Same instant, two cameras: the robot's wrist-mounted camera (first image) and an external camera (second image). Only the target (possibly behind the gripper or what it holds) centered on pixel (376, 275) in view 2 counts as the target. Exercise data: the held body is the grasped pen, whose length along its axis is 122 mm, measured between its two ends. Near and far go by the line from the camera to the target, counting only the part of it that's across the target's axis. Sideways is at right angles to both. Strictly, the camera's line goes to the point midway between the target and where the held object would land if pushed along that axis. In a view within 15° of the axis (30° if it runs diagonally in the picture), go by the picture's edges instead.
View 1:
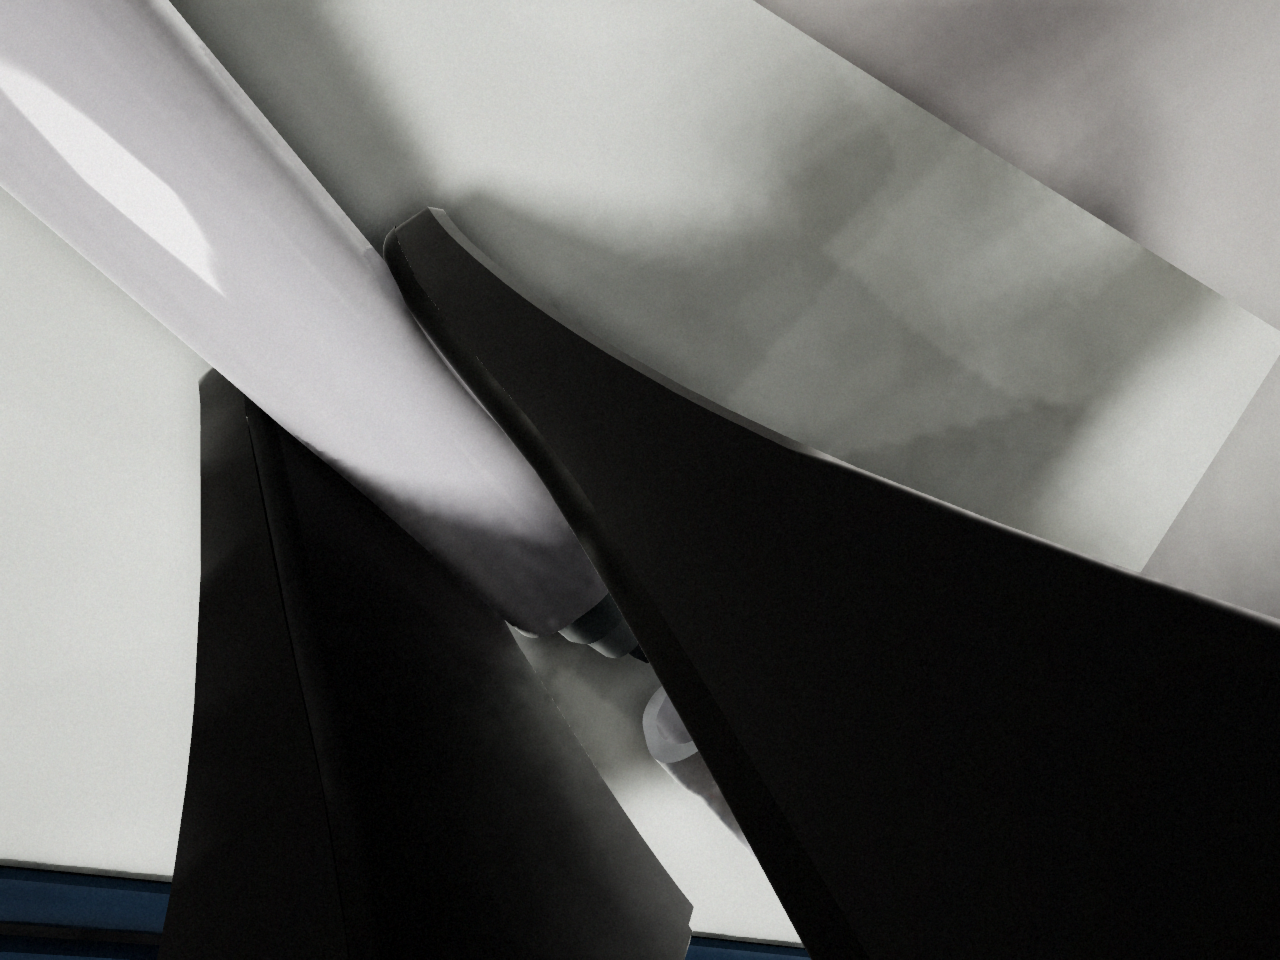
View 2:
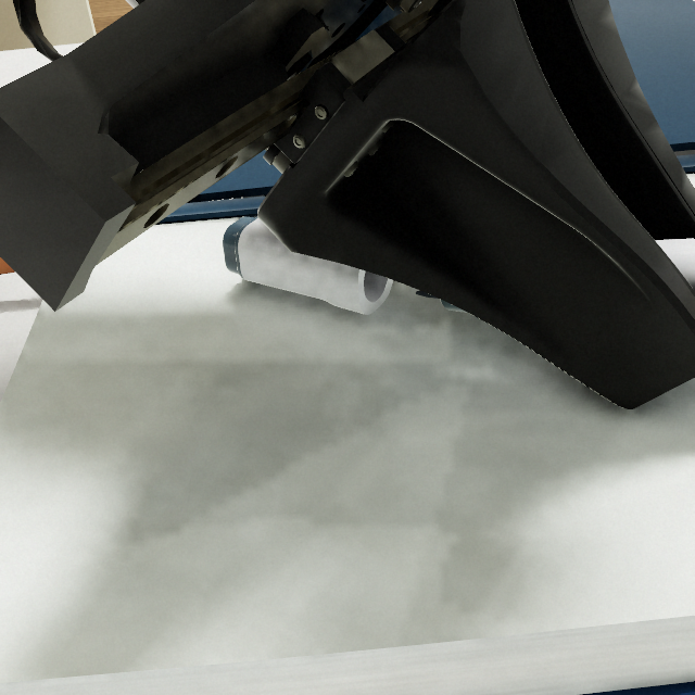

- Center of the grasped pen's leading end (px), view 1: [647, 661]
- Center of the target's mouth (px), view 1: [689, 707]
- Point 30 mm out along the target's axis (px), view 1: [566, 560]
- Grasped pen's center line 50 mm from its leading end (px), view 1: [400, 408]
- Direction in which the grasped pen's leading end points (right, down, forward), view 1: [0.48, 0.66, 0.57]
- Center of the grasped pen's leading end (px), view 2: [416, 293]
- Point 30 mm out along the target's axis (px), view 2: [511, 305]
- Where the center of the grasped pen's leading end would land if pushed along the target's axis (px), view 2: [379, 284]
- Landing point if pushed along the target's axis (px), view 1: [679, 699]
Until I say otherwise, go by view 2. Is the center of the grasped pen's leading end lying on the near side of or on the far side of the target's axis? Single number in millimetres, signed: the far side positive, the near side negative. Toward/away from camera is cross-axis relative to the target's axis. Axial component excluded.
2
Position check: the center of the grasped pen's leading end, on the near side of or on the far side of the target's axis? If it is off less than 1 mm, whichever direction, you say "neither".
Far side
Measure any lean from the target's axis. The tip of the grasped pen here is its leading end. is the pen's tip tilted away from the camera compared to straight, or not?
yes
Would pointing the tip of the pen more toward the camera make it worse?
No
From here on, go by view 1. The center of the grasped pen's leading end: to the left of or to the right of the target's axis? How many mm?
0 mm
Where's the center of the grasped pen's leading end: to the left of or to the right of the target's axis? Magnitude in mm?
0 mm
